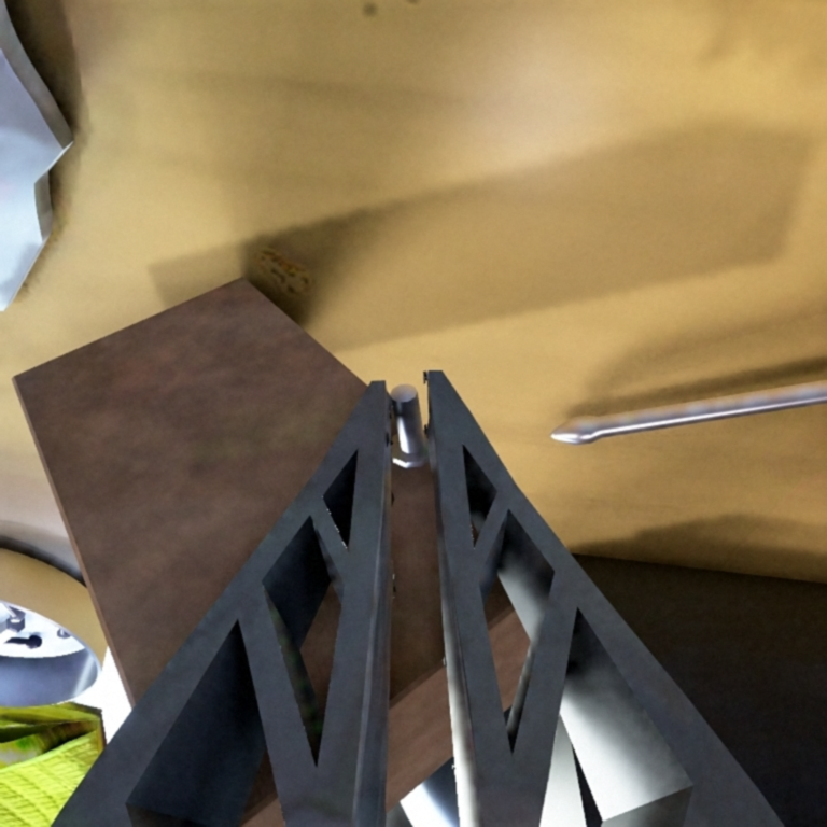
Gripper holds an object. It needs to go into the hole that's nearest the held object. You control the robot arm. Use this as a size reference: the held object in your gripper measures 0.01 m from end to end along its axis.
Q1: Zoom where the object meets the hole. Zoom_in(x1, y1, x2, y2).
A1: zoom_in(280, 300, 600, 620)
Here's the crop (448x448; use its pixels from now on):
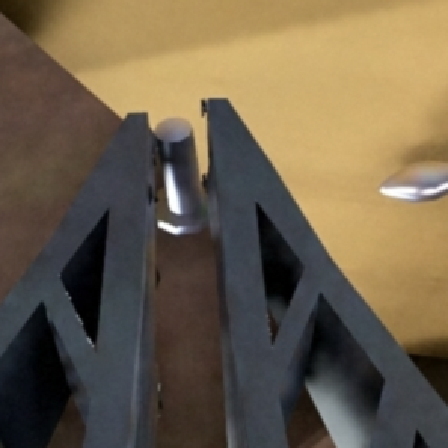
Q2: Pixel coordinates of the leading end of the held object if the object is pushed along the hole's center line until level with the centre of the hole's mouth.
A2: [209, 333]
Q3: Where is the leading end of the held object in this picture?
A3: [188, 217]
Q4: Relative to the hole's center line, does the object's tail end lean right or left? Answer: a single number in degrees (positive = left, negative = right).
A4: -0.4
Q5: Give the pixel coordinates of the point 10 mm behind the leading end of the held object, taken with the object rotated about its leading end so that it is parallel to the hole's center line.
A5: [171, 122]
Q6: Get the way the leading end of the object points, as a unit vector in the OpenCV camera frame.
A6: [0.11, 0.72, 0.68]
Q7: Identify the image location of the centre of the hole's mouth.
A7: [129, 280]
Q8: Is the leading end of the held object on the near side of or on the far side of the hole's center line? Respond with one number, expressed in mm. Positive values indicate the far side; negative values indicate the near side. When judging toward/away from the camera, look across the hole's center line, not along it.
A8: -8.4
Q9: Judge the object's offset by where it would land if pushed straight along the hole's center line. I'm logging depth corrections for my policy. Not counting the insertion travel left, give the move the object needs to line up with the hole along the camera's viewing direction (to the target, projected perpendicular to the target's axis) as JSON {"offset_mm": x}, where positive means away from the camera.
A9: {"offset_mm": 8.4}
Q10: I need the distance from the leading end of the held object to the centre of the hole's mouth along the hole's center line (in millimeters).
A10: 15.6 mm
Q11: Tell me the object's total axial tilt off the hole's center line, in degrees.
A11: 1.0 deg
